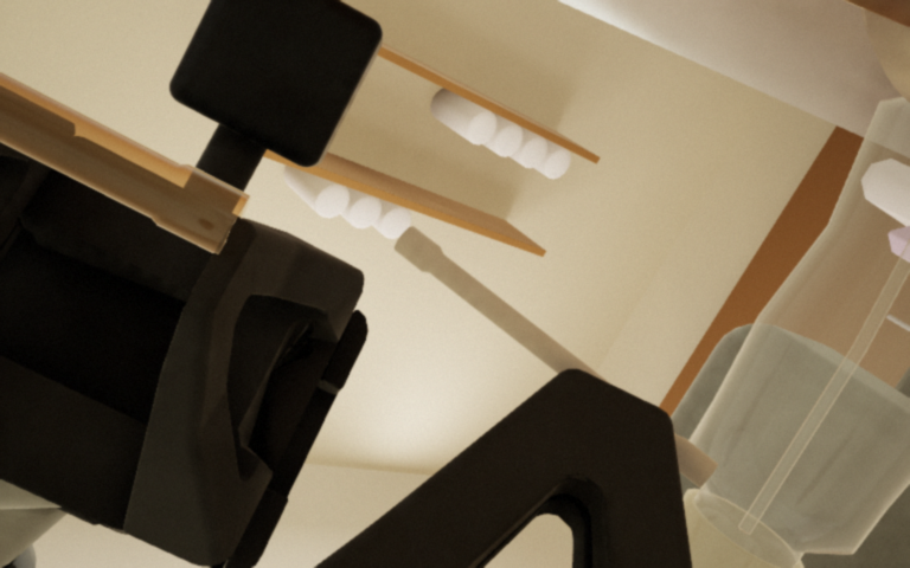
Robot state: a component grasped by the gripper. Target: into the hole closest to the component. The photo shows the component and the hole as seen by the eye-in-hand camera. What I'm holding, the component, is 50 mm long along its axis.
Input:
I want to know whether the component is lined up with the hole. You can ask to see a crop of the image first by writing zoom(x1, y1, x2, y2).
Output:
zoom(120, 0, 650, 530)
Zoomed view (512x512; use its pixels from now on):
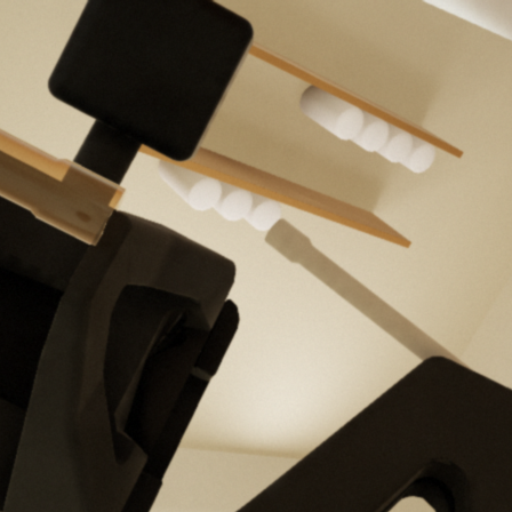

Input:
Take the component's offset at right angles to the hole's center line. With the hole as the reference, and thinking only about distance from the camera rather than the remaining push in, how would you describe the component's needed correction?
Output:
Further from the camera

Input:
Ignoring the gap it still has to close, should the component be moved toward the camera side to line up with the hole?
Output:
No

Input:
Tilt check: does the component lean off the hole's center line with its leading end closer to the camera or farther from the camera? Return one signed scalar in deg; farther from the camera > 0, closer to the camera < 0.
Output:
+19

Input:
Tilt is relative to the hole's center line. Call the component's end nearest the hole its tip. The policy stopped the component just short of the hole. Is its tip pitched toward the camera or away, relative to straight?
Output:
Its tip is pitched away from the camera.

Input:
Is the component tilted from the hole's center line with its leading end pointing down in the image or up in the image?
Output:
Up

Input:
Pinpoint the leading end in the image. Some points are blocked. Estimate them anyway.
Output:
(273, 229)

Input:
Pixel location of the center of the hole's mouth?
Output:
(109, 217)

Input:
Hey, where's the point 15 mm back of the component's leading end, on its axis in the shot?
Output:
(356, 294)

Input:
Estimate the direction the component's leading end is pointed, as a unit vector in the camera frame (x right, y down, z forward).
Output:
[-0.77, -0.60, 0.22]

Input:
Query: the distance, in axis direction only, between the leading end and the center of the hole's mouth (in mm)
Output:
21.4

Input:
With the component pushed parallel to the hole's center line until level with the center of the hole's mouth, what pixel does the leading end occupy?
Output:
(131, 164)
